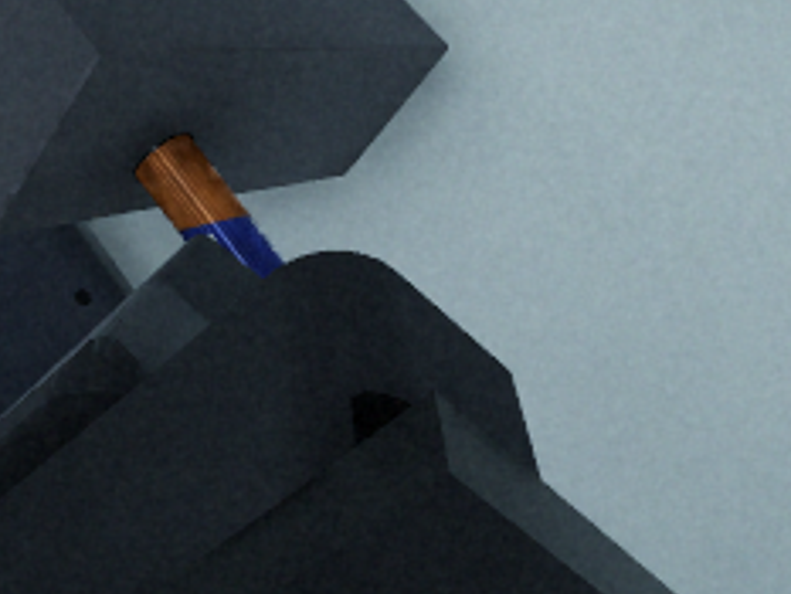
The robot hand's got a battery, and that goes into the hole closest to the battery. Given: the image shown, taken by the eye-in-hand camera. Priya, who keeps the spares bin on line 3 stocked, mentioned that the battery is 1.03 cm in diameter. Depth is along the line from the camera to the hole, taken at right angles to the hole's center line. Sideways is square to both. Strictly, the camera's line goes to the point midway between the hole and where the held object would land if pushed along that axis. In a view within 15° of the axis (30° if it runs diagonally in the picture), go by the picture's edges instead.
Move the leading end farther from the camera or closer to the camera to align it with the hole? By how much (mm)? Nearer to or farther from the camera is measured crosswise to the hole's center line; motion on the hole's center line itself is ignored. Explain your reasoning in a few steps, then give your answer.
Leading end at (157, 149), hole at (163, 158)
Gap along the axis ≈ 0.5 mm
Pushed straight in, it lands at (155, 146)
Its miss has a component of 14.6 px closer to the camera
Scale that way ≈ 2.76 px/mm
Offset = 14.6 / 2.76 = 5.3 mm
So: Farther, 5.3 mm
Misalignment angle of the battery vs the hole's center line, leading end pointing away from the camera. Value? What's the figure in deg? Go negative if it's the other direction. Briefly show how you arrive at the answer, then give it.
If it were straight, the battery would be seen about 64° from end-on
It's seen about 75° from end-on
Its rear end leans 75 - 64 = 11° farther from the camera, so its leading end points closer to the camera
So: -11
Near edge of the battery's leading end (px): (151, 141)
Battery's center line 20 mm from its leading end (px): (236, 251)
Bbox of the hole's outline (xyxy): [133, 132, 193, 183]
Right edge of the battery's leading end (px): (183, 128)
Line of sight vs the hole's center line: 65°
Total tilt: 10°
